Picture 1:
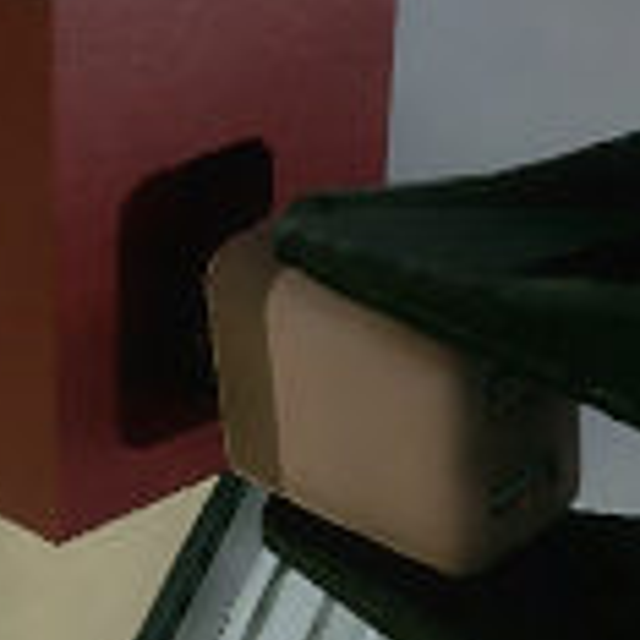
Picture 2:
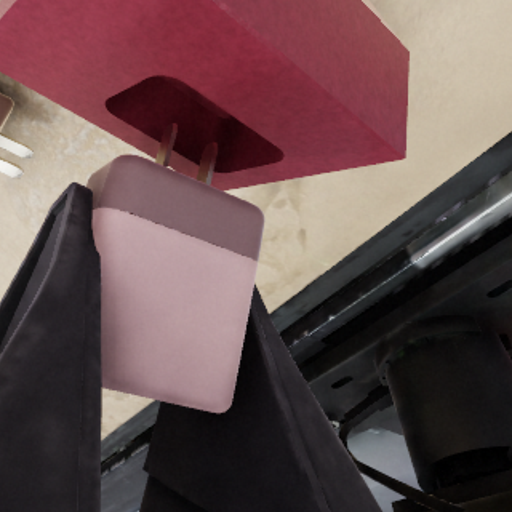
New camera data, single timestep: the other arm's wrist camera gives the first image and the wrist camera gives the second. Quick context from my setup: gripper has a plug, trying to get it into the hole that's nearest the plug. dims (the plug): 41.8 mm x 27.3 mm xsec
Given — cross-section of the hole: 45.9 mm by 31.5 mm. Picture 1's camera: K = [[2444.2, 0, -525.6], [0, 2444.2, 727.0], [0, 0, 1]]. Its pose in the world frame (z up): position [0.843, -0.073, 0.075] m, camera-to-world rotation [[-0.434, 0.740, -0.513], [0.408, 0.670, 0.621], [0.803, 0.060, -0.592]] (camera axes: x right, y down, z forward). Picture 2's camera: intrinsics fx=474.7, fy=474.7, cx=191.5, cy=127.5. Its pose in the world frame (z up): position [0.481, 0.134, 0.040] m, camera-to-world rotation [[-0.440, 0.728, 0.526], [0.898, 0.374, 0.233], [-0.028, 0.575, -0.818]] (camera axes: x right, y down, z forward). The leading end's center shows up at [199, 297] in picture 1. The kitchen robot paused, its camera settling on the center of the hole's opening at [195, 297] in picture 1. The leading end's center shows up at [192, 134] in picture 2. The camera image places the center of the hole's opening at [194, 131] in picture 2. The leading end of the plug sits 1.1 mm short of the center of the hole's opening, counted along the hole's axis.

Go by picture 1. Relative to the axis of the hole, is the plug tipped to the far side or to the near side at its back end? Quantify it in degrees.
1 degree to the far side
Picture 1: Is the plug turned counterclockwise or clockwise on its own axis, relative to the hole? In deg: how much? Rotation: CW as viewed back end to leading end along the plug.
11 degrees counterclockwise
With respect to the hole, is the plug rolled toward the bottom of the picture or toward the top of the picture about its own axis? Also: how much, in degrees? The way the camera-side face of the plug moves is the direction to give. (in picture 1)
11 degrees down
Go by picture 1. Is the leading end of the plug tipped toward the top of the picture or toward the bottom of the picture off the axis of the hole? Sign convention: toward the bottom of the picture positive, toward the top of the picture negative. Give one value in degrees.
-1
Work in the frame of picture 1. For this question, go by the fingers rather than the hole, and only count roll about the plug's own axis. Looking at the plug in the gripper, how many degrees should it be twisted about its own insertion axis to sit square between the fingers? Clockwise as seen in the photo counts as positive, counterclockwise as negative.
10°
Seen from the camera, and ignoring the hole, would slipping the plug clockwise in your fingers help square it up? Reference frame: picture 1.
Yes
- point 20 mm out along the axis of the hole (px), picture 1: [291, 334]
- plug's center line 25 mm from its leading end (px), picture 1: [320, 348]
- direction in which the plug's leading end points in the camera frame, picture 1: [-0.49, -0.44, 0.76]
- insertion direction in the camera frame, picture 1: [-0.49, -0.41, 0.77]
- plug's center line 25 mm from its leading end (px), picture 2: [169, 223]
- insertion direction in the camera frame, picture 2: [0.24, -0.86, 0.46]
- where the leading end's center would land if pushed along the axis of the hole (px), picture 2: [193, 131]
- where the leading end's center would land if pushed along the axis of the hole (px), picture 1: [194, 295]
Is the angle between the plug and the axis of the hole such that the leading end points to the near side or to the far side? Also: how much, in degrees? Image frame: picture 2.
1 degree to the near side
